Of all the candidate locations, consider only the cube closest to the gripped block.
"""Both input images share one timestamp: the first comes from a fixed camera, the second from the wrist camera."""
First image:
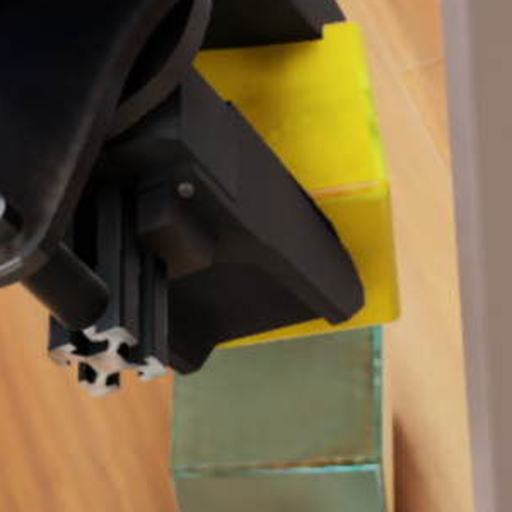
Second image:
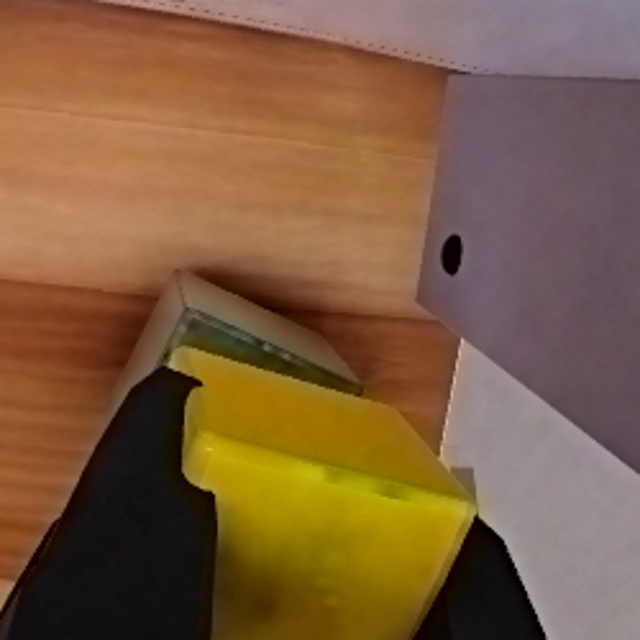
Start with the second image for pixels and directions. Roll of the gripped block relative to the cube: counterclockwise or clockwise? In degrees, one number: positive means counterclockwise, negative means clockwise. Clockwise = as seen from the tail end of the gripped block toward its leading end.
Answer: 8

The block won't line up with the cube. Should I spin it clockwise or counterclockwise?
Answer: Spin it 8° clockwise.

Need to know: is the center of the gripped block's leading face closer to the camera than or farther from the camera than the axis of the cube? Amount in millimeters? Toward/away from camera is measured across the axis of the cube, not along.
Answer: 3.9 mm closer

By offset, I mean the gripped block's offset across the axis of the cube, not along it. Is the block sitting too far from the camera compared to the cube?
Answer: No
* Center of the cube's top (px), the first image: (276, 377)
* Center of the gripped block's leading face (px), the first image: (280, 255)
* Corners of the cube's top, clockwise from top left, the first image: (173, 294), (381, 285), (384, 465), (167, 474)
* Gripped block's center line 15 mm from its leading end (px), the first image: (270, 185)
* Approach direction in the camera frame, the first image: [0.08, 0.60, 0.79]
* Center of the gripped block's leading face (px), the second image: (250, 481)
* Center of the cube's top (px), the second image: (235, 435)
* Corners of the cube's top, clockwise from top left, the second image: (187, 305), (370, 388), (279, 550), (100, 480)
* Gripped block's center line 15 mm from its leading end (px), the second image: (270, 539)
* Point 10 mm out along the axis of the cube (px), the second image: (245, 462)
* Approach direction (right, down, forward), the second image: [-0.13, -0.15, 0.98]
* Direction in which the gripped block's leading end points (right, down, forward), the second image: [-0.13, -0.15, 0.98]
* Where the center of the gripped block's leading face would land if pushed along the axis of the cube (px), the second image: (226, 413)
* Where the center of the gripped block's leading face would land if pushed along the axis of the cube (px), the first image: (295, 359)

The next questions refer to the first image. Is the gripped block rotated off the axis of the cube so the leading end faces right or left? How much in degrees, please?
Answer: 0 deg
